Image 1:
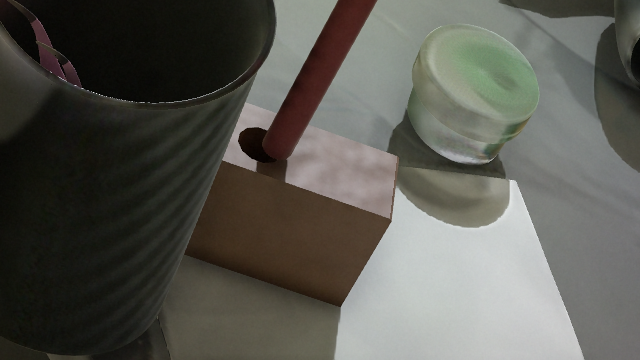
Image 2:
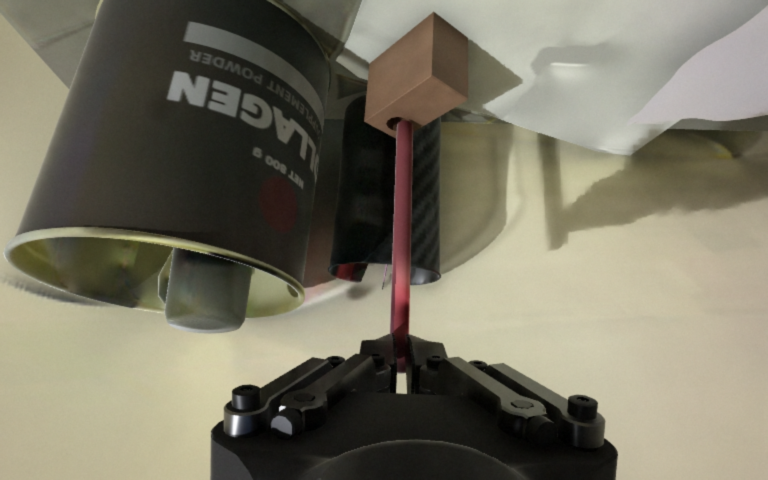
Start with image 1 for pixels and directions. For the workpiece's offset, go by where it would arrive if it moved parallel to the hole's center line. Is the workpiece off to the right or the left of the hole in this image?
The right
